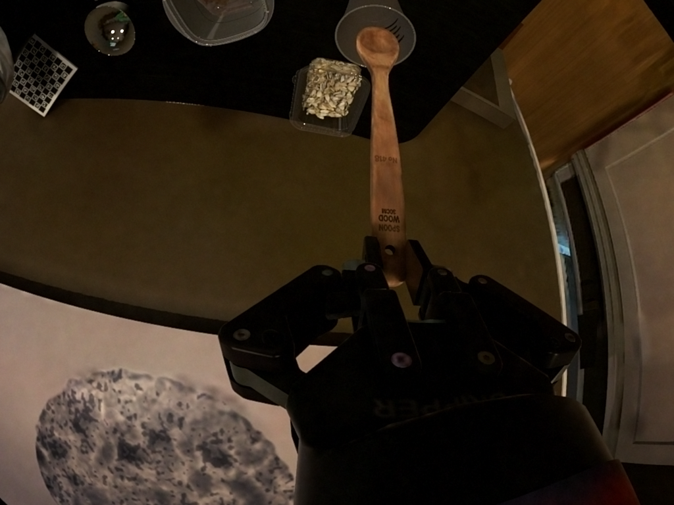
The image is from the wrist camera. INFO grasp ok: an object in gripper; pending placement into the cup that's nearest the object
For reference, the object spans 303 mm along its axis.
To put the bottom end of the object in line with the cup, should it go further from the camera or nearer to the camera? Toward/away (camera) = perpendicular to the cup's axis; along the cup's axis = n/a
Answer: Further

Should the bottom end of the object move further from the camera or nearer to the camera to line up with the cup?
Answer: Further

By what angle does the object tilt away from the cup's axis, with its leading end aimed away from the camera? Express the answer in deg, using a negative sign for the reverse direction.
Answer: 3.6

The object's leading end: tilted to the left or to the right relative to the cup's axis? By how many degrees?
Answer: Left, 0.8°

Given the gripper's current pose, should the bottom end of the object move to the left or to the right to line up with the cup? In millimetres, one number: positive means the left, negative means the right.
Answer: 1.3

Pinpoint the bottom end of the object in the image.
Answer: (376, 28)

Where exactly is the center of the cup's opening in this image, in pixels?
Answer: (375, 39)

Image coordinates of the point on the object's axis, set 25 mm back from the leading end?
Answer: (377, 37)

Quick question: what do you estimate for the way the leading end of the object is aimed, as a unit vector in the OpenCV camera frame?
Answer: [0.06, -0.93, 0.37]

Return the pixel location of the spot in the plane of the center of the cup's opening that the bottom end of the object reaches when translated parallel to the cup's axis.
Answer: (376, 28)

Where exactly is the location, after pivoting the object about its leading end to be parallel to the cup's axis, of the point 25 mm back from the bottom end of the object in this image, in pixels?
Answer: (376, 38)
